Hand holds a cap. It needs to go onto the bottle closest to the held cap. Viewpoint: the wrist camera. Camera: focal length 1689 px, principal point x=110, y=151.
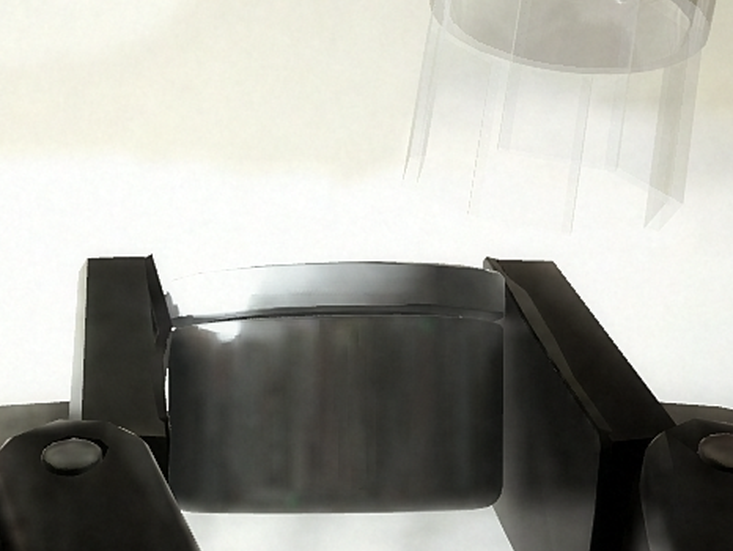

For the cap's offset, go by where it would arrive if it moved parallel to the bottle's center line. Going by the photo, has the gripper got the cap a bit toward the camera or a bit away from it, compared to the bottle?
A bit toward the camera, 3.3 mm.
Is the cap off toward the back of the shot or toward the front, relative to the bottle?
Toward the front
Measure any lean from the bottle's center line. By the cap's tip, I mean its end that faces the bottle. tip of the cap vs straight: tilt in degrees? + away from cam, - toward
-8°
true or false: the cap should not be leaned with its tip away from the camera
false
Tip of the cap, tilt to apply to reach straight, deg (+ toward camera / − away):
-8°
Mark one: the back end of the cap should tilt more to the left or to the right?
left
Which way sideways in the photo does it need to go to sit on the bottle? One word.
right
